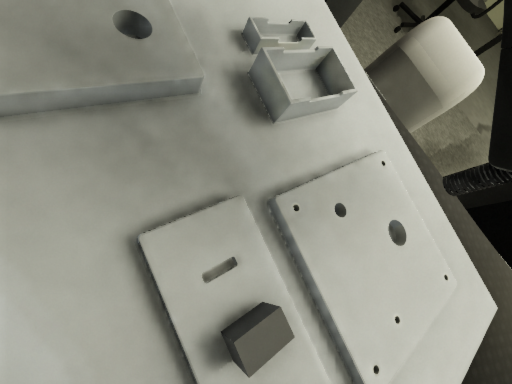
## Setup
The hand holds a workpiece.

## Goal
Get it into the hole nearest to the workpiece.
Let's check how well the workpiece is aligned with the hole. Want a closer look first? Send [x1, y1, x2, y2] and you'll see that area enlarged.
[282, 60, 512, 290]
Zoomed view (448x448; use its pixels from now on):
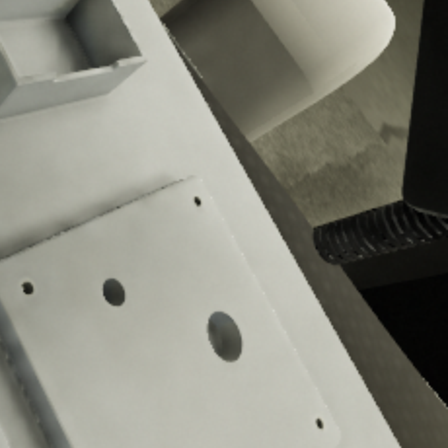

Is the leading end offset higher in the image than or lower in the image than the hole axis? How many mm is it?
3.7 mm lower

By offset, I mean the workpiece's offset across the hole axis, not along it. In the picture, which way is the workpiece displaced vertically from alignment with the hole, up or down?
Down

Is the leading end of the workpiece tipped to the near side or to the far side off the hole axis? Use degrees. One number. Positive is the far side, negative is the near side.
0

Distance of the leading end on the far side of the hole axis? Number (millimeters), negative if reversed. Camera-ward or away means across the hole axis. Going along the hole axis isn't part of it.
2.2

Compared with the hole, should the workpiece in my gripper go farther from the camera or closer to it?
It should go closer to the camera.

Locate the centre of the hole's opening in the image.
(114, 292)

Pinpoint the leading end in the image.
(325, 246)

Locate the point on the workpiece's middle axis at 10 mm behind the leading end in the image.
(386, 229)

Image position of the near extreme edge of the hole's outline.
(104, 295)

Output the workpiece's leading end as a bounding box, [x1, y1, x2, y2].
[311, 227, 338, 266]

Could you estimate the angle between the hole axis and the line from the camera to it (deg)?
47

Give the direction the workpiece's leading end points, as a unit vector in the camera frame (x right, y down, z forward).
[-0.41, 0.30, 0.86]

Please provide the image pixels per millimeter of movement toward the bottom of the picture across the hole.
3.3

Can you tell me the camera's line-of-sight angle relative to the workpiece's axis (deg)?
67

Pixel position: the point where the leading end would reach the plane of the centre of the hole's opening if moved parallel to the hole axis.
(123, 302)

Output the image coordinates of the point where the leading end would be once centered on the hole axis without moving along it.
(312, 231)
